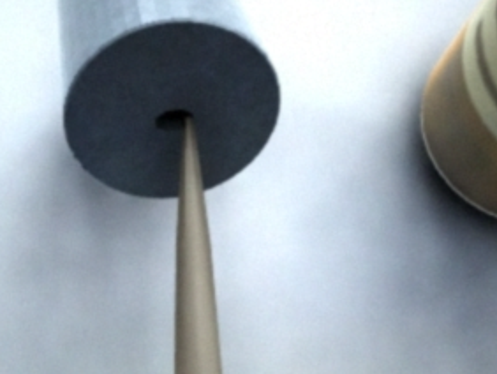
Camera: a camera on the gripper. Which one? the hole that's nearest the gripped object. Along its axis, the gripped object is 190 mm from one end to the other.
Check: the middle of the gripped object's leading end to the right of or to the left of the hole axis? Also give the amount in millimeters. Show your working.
Leading end at (188, 122), hole at (174, 120)
Gap along the axis ≈ 2.1 mm
Pushed straight in, it lands at (186, 116)
Its miss has a component of 13.1 px to the right
Scale that way ≈ 4.97 px/mm
Offset = 13.1 / 4.97 = 2.6 mm
Answer: Right, 2.6 mm

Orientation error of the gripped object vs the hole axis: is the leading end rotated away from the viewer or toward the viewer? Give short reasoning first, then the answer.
Leading end at (188, 122)
50 mm back along its center line: (196, 323)
If it were straight, that would be at (245, 331)
The difference has a component of 16.8 px toward the viewer
At about 3.85 px/mm, that's 16.8 / 3.85 = 4.4 mm
Its tail end leans asin(4.4 / 50) = 5° that way, so its leading end points away from the viewer
Answer: Away

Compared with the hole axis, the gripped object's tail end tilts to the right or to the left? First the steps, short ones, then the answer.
Leading end at (188, 122)
50 mm back along its center line: (196, 323)
If it were straight, that would be at (245, 331)
The difference has a component of 45.2 px to the left
At about 6.95 px/mm, that's 45.2 / 6.95 = 6.5 mm
Its tail end leans asin(6.5 / 50) = 7° that way, so its leading end points to the right
Answer: Left
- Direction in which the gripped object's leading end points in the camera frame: [-0.01, -0.68, 0.73]
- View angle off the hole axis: 38°
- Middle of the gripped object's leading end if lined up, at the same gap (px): (176, 126)
